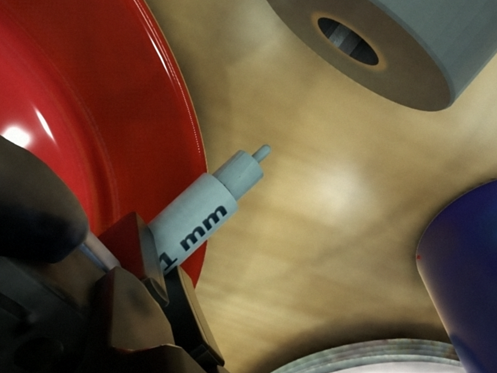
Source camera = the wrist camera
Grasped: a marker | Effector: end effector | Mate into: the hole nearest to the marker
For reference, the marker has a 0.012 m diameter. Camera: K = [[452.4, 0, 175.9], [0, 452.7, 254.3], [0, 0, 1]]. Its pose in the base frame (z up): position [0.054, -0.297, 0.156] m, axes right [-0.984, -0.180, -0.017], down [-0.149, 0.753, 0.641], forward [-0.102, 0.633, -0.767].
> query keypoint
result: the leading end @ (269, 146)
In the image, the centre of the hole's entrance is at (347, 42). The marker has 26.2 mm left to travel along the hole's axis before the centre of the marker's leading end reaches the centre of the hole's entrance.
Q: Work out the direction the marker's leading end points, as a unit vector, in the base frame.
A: [-0.62, -0.57, -0.53]
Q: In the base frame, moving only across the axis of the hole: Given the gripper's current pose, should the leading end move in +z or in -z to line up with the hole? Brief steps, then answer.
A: Move right ≈ -0.2 mm, along [-0.87, 0.30, 0.39]
Move away from the camera ≈ -5.8 mm, along [-0.24, 0.42, -0.87]
z: -0.2 × 0.39 + -5.8 × -0.87 = 5.0 mm
=> +z
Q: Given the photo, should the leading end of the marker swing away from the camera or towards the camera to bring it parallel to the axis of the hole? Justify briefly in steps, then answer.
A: If it were straight, the marker would be seen about 88° from end-on
It's seen about 66° from end-on
Its rear end leans 88 - 66 = 22° towards the camera, so its leading end points away from the camera
=> Towards
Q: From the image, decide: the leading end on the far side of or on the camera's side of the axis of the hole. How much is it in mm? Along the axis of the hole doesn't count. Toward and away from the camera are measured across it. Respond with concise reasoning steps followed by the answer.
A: Leading end at (269, 146), hole at (347, 42)
Gap along the axis ≈ 26.2 mm
Pushed straight in, it lands at (343, 49)
Its miss has a component of 7.9 px away from the camera
Scale that way ≈ 1.37 px/mm
Offset = 7.9 / 1.37 = 5.8 mm
=> Far side, 5.8 mm
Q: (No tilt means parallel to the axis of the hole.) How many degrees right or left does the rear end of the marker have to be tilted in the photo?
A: 9° right.
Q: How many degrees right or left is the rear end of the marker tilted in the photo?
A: 9° left.
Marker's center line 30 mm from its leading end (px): (179, 230)
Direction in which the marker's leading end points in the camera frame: [0.73, -0.68, 0.11]
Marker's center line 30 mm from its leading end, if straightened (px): (195, 243)
